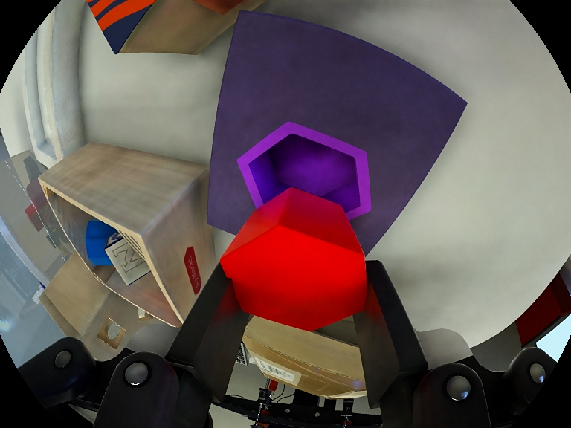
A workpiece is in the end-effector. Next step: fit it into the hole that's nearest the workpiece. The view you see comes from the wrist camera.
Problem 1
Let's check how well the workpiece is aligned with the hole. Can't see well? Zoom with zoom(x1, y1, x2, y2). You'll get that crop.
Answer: zoom(140, 40, 490, 390)
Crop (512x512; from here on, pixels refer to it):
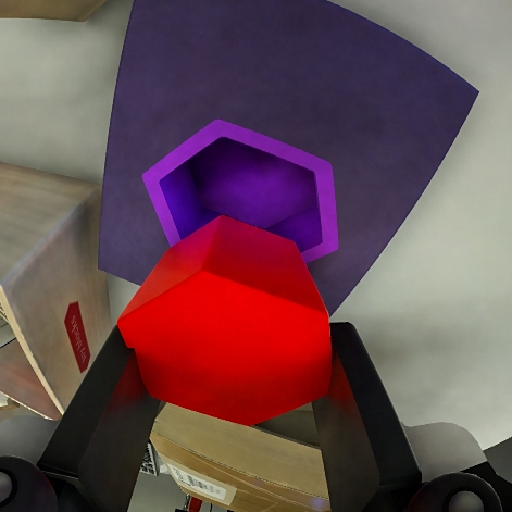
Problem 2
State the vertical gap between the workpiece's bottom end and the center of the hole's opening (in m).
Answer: 0.0054 m
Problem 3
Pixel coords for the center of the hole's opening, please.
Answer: [242, 211]
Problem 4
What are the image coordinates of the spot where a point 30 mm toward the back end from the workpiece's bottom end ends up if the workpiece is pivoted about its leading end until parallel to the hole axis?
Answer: [215, 363]
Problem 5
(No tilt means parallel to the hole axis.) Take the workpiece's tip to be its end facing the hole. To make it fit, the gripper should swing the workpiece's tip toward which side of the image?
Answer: Right
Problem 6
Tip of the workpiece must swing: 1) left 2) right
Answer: 2
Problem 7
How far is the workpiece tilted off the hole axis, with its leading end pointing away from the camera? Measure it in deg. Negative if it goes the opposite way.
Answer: 19
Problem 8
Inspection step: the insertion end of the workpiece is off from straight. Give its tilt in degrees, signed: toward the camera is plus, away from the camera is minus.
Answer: -19°
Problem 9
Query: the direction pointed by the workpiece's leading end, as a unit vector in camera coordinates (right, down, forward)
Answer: [0.10, -0.33, 0.94]
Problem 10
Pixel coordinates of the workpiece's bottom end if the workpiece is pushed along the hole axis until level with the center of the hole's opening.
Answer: [239, 262]
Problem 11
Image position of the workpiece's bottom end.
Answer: [237, 274]
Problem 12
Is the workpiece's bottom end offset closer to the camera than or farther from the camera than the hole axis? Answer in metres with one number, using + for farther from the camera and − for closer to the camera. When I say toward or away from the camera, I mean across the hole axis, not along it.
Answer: 0.0173
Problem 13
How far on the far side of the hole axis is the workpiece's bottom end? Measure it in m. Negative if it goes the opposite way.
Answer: 0.0173
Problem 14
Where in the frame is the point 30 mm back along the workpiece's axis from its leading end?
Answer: [232, 333]
